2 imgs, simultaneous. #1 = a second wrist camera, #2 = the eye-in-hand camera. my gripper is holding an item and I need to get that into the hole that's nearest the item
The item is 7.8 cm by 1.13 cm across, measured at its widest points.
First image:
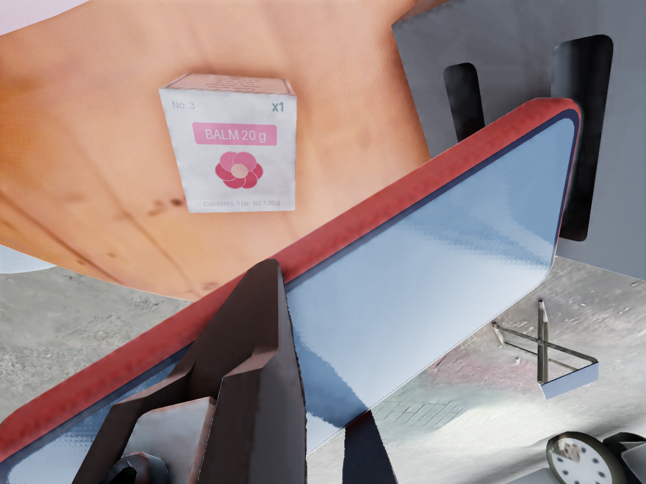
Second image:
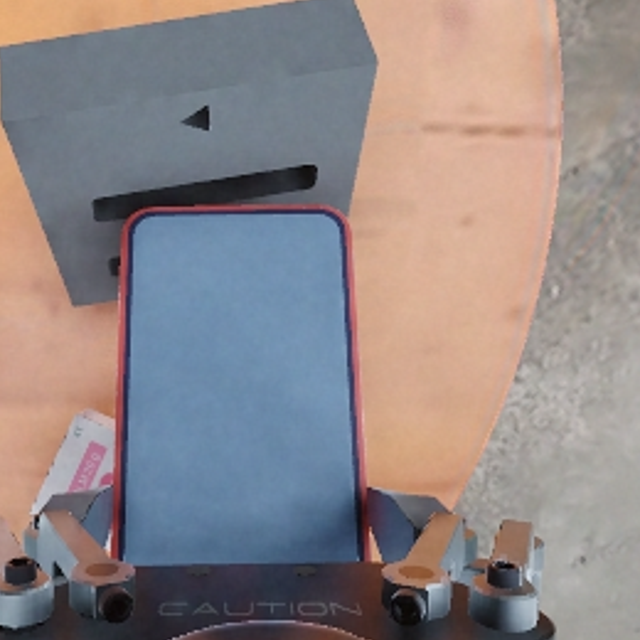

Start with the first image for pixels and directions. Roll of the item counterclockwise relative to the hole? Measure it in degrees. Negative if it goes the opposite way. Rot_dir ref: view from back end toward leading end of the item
-0.6
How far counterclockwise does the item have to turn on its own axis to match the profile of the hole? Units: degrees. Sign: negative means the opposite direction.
0.6
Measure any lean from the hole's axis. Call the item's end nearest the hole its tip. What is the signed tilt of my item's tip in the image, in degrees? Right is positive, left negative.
14.3°
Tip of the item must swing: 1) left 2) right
1
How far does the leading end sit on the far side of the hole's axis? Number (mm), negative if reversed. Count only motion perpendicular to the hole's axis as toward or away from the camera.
9.8
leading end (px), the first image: [551, 198]
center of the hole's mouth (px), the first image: [572, 164]
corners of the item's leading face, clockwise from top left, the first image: [548, 103], [587, 105], [554, 267], [530, 255]
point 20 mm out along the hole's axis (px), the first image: [542, 204]
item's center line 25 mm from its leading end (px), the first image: [500, 233]
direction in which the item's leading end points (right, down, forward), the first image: [0.84, -0.52, 0.14]
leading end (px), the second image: [235, 210]
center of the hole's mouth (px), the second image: [204, 193]
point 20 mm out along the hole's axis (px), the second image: [213, 239]
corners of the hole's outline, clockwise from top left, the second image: [87, 199], [318, 162], [315, 188], [94, 223]
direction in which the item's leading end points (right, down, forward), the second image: [0.00, -0.96, 0.27]
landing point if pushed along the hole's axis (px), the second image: [231, 194]
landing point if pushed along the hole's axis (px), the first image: [562, 184]
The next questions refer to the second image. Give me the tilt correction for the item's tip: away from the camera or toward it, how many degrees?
Away from the camera, 10.5°
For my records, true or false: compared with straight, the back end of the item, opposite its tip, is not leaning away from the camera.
False
